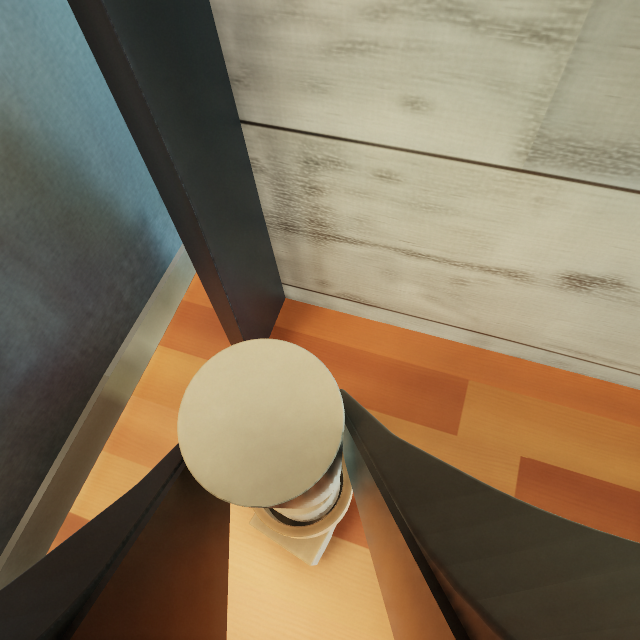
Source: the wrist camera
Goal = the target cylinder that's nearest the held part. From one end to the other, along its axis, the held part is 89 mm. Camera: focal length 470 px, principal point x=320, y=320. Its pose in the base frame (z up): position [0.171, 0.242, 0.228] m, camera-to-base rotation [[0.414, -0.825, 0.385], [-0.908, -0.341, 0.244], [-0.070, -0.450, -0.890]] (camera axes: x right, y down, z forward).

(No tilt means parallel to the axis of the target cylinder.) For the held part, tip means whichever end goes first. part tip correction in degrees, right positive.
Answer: 2
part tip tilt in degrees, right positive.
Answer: -2
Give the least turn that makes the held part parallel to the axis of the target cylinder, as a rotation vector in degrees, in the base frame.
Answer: [-4, 4, 0]
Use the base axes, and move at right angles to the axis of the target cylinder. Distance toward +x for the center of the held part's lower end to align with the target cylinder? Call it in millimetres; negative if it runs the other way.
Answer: -2.4
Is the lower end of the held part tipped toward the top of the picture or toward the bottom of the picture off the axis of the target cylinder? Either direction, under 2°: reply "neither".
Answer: up
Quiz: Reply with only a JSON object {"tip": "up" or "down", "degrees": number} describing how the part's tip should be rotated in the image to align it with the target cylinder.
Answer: {"tip": "down", "degrees": 5}
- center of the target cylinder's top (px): x=296, y=471
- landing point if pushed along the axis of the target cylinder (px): x=301, y=465
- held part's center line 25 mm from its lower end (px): x=293, y=456
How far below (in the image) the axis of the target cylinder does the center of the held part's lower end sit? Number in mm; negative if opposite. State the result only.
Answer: -2.0
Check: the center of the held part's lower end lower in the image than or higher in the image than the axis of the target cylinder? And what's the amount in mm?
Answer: 2.0 mm higher
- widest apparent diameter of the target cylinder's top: 86 px
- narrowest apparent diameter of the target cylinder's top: 80 px
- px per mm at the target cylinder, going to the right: 2.8
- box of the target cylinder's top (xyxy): [255, 430, 337, 515]
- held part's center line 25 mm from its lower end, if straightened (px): x=290, y=449
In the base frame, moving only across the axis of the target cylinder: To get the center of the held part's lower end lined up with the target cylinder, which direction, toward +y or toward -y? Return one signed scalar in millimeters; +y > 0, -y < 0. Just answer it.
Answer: 0.5
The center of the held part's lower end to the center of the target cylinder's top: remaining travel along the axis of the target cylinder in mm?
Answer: Hard to tell from nearly end-on: probably 0 to 12 mm. A look from the side would help.
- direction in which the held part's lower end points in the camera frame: [0.04, 0.37, 0.93]
